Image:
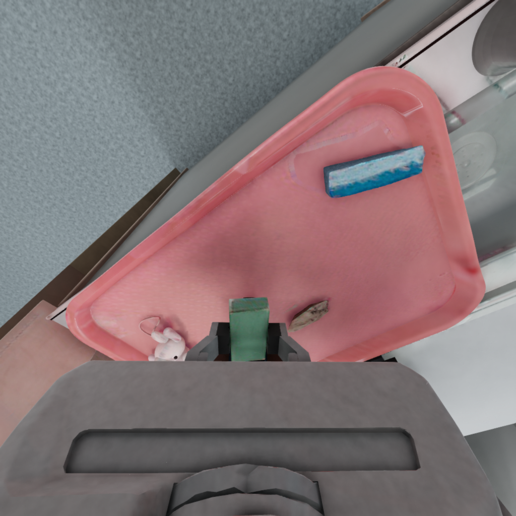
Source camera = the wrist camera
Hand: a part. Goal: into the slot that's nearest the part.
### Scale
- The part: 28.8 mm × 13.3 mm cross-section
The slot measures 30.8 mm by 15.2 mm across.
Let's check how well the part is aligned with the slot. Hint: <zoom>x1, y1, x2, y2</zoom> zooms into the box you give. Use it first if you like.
<zoom>200, 290, 300, 390</zoom>
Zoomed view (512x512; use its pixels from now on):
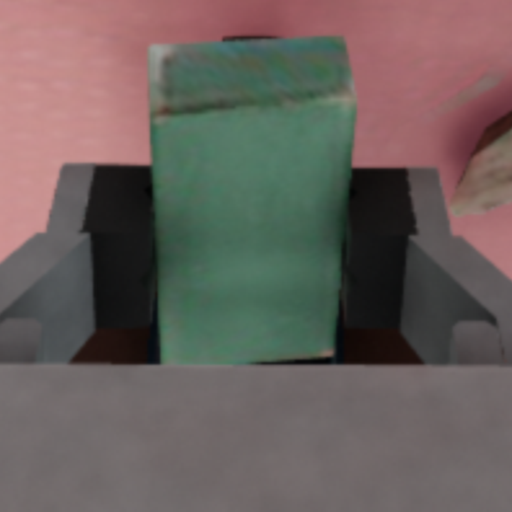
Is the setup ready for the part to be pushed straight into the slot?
No. Twist the part 6° clockwise, as seen from its tail end. Then guide it straight in.
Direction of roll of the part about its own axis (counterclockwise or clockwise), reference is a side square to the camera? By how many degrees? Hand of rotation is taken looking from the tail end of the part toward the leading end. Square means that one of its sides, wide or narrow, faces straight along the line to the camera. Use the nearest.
5° counterclockwise
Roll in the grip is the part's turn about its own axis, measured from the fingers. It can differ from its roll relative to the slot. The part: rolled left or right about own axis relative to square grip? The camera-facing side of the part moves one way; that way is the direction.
Right
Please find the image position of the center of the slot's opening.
(246, 339)
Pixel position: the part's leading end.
(245, 329)
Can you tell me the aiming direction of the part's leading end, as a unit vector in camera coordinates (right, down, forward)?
[-0.04, 0.82, 0.57]
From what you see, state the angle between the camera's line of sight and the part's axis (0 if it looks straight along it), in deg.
33
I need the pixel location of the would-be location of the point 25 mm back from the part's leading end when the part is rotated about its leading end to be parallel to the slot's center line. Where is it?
(245, 234)
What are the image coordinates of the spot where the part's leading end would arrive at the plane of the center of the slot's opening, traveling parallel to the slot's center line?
(245, 339)
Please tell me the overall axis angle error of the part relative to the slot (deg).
1
